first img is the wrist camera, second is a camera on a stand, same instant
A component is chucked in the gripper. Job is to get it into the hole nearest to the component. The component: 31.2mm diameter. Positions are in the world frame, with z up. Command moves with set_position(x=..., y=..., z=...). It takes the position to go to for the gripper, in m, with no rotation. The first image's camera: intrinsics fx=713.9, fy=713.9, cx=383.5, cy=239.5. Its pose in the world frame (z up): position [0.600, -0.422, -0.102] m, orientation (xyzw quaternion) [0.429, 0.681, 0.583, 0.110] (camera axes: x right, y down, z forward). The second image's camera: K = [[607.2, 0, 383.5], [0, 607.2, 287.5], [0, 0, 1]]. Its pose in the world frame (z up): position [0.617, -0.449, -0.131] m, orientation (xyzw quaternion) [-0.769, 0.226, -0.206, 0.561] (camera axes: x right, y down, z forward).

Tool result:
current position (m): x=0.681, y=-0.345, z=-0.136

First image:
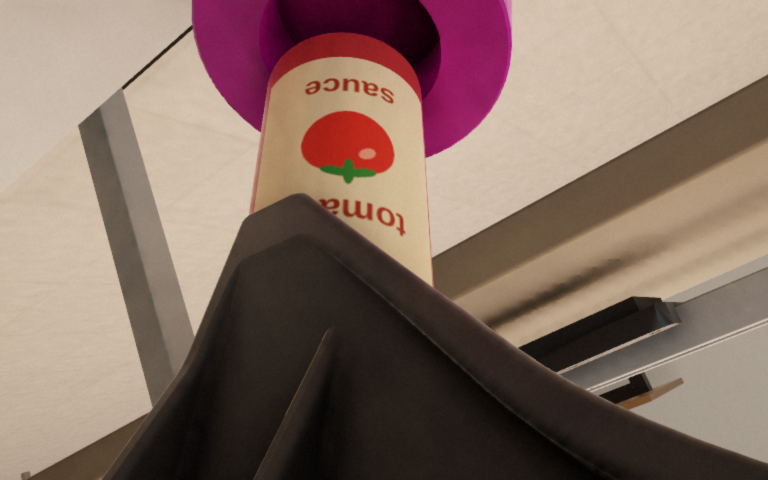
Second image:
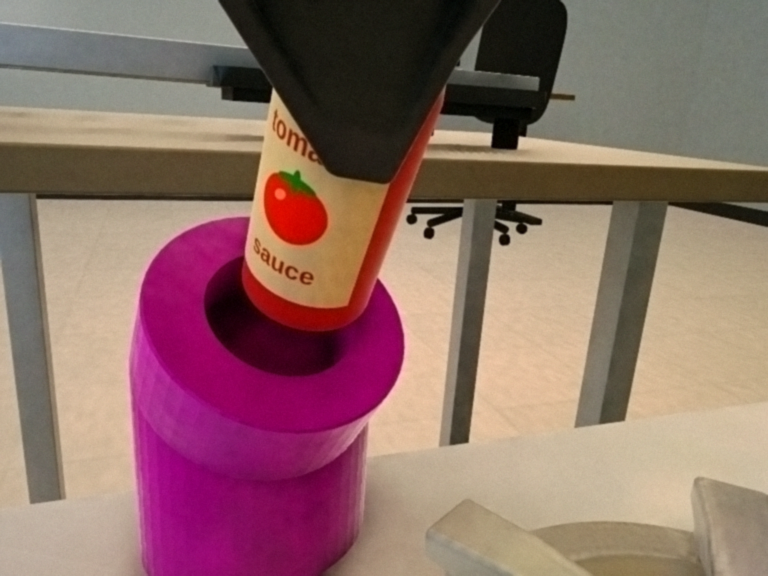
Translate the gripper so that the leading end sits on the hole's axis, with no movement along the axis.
set_position(x=0.674, y=-0.349, z=-0.138)
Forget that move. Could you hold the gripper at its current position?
set_position(x=0.681, y=-0.345, z=-0.136)
